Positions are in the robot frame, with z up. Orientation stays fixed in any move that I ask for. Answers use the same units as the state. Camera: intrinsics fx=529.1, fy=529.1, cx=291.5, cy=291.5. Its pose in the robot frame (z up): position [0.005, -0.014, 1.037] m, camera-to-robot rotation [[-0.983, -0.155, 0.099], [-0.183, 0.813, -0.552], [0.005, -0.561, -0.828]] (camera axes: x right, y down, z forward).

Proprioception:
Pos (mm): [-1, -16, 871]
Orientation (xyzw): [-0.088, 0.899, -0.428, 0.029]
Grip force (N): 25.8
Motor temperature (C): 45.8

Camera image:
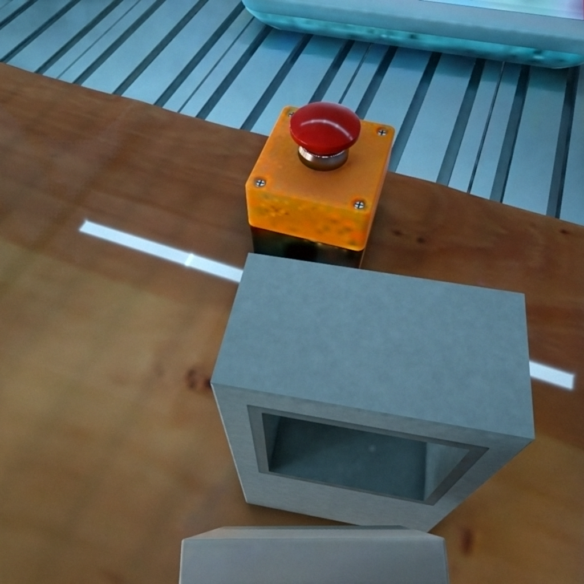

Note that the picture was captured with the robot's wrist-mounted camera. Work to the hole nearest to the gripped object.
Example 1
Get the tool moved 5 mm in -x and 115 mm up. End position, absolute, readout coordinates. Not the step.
[-6, -16, 986]
